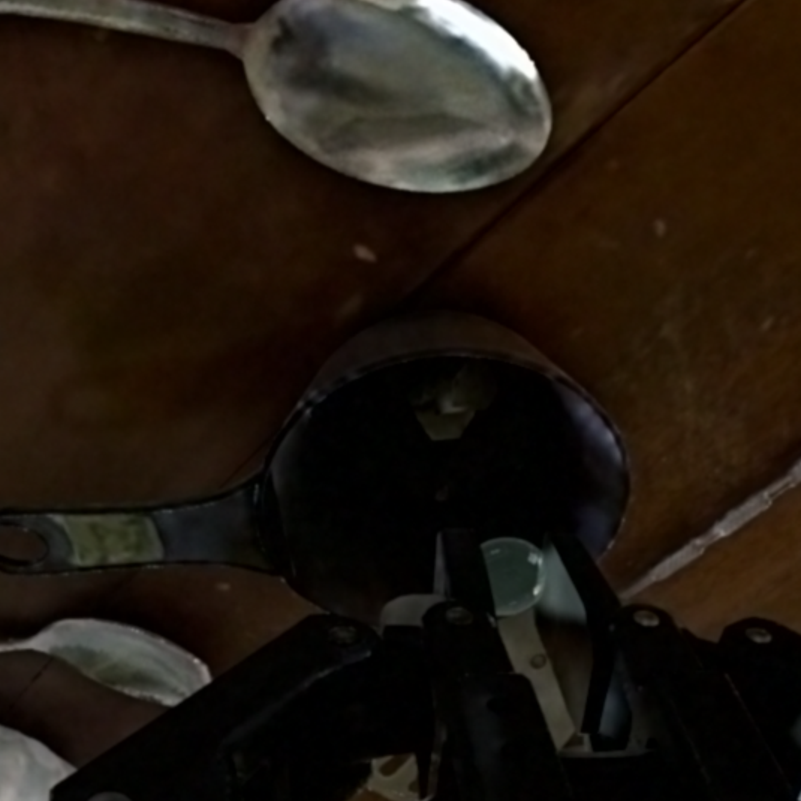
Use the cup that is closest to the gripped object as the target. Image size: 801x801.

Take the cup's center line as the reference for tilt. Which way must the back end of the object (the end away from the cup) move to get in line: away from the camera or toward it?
Away from the camera
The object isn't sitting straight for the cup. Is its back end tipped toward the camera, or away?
Toward
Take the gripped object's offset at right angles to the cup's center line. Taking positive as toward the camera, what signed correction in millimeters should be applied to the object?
-1.2 mm
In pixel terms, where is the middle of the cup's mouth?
x=446, y=513
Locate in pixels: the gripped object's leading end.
x=502, y=566
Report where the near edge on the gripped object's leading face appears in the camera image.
x=498, y=533
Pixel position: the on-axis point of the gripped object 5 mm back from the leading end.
x=505, y=582
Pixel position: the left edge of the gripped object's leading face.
x=460, y=573
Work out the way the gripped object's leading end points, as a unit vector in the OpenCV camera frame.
[0.00, -0.56, 0.83]
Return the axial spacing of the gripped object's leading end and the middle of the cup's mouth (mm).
21.6 mm
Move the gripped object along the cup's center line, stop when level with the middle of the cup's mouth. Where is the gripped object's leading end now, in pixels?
x=490, y=503
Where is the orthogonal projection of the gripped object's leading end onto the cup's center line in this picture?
x=454, y=578
